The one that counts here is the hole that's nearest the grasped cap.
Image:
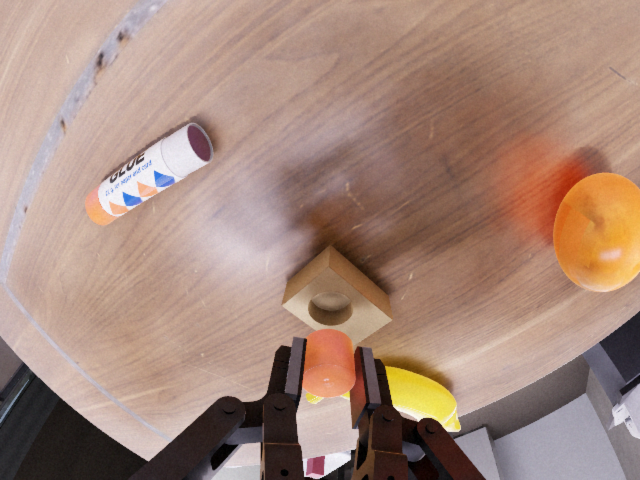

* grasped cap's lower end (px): (327, 348)
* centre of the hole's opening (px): (330, 309)
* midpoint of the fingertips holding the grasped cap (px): (328, 363)
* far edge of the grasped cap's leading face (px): (326, 365)
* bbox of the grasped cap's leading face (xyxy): [302, 328, 353, 365]
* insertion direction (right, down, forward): [0.06, -0.46, 0.88]
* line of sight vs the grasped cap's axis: 42°
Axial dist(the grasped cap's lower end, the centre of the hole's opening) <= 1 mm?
no
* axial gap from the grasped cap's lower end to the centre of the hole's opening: 32 mm
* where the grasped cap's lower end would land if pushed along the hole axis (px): (329, 309)
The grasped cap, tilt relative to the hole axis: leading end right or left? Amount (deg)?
left, 2°
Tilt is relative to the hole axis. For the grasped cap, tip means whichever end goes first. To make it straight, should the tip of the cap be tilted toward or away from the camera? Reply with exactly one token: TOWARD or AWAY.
TOWARD
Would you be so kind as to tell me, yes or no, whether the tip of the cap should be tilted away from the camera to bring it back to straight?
No
